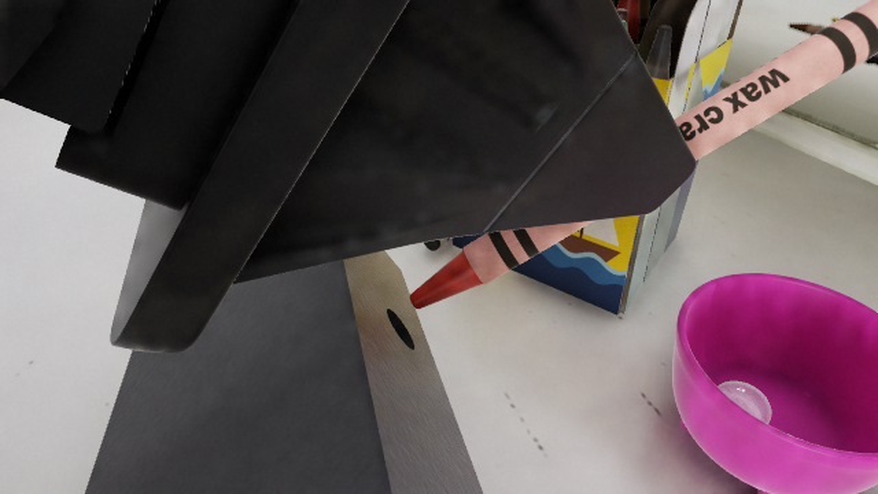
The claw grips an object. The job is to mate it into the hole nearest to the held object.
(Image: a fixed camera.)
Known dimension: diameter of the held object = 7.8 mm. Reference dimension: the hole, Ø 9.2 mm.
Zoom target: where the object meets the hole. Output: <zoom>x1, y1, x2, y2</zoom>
<zoom>300, 160, 550, 410</zoom>
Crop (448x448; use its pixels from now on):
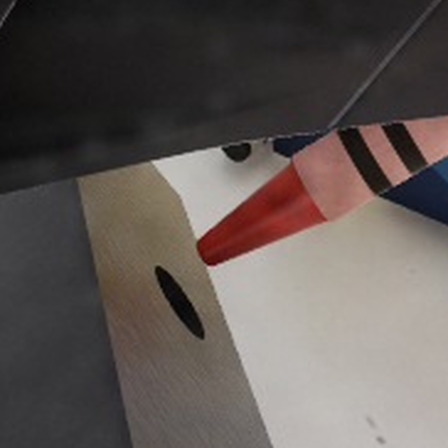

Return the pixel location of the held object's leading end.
(202, 255)

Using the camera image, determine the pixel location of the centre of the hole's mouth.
(180, 302)

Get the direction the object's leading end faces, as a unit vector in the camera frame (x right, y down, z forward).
[-0.84, 0.52, 0.16]

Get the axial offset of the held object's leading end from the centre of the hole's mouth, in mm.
5.2 mm

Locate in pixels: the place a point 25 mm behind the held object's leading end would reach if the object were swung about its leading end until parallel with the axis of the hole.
(406, 118)

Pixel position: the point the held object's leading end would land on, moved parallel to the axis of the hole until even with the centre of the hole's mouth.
(160, 282)

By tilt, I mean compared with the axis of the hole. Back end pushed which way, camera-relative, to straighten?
Away from the camera.

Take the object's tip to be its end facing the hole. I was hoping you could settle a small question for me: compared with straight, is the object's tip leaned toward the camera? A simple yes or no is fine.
No

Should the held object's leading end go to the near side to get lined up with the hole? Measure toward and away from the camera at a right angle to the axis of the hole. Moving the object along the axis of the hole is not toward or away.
No

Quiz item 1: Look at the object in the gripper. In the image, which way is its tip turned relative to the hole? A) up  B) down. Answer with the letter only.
A
